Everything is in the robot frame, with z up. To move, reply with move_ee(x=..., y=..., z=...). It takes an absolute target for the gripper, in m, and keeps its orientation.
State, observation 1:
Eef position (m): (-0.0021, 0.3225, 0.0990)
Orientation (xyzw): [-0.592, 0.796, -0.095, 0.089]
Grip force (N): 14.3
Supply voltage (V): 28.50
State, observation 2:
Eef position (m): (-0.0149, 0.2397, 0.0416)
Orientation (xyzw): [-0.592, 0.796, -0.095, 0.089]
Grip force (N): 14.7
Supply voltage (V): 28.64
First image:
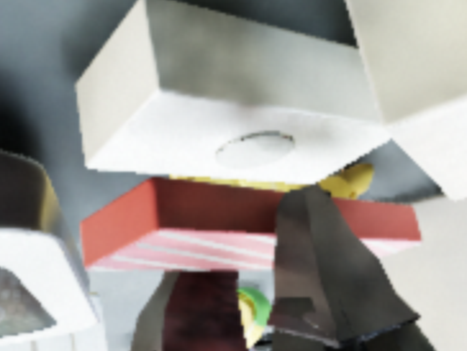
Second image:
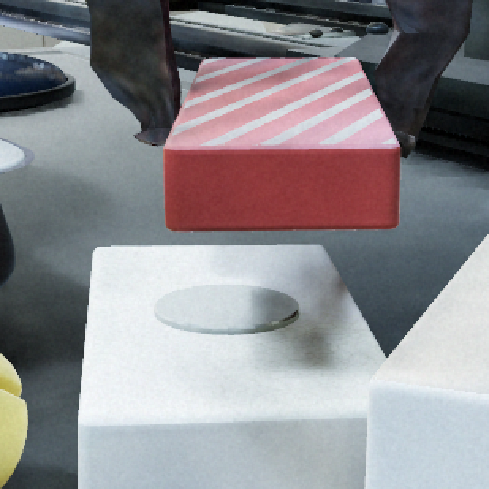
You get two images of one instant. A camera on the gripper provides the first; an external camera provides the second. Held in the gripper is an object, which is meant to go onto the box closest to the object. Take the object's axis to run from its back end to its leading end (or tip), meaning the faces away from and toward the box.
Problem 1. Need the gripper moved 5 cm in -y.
move_ee(x=-0.0149, y=0.1897, z=0.0416)
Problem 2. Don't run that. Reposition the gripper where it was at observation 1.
move_ee(x=-0.0021, y=0.3225, z=0.0990)
